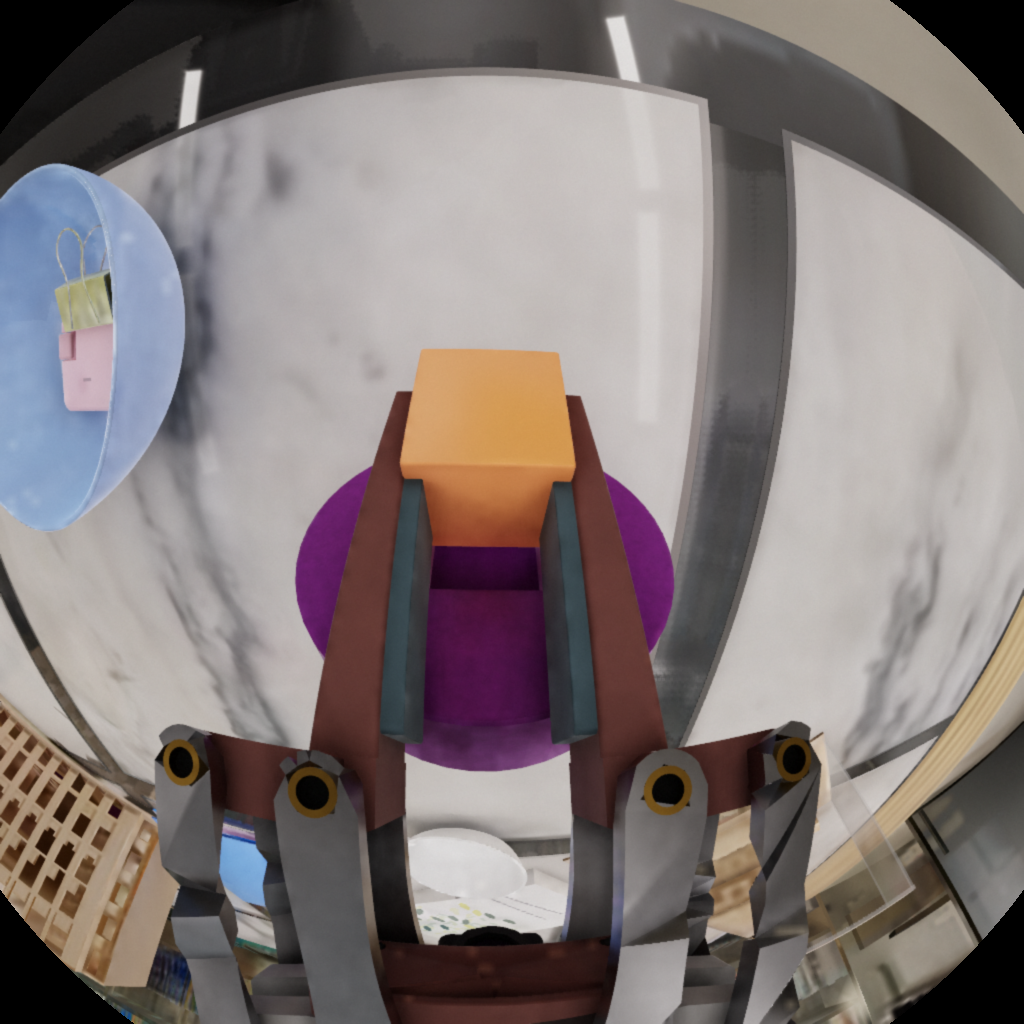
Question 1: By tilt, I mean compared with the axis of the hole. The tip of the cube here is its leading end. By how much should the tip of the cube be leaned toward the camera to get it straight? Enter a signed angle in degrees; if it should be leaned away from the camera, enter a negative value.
16.3°

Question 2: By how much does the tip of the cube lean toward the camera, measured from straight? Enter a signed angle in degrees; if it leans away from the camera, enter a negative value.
-16.3°
